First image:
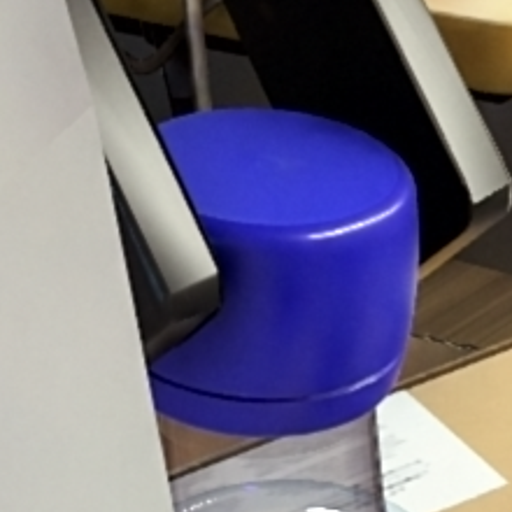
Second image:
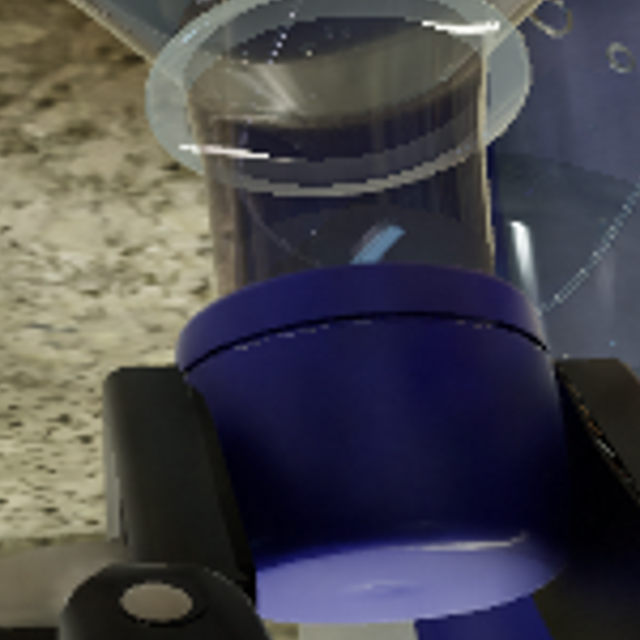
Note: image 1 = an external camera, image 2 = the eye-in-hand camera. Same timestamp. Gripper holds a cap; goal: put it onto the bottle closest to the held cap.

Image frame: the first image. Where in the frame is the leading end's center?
(255, 363)
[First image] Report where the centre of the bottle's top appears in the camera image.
(263, 403)
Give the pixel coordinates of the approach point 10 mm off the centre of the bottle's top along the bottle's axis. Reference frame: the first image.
(257, 313)
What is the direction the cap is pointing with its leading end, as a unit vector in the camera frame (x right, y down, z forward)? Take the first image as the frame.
[-0.08, 0.82, 0.57]
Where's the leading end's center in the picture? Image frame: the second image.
(351, 326)
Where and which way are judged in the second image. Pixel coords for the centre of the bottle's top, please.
(353, 277)
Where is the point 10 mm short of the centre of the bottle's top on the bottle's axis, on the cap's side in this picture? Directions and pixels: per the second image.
(364, 385)
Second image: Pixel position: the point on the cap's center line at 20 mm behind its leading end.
(380, 565)
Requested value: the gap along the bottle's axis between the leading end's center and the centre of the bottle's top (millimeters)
5 mm
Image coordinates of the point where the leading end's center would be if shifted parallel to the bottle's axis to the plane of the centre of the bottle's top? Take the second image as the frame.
(346, 276)
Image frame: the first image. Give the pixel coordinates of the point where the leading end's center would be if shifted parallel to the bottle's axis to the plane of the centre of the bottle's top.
(258, 404)
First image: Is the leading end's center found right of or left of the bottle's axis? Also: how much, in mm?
Left, 1 mm
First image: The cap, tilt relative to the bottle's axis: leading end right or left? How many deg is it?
Left, 6.3°
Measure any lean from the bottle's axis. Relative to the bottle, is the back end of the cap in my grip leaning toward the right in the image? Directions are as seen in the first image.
Yes
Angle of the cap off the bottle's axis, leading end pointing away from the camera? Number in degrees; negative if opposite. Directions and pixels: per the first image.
+4.5
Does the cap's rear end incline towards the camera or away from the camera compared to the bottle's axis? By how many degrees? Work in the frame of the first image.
Towards, 4.5°
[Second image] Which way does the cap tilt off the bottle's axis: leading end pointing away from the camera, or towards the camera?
Towards
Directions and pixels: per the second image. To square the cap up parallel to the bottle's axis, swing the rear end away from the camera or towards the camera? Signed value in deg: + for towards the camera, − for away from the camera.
+7.6
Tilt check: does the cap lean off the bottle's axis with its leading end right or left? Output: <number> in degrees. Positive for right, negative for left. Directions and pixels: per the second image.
-1.1
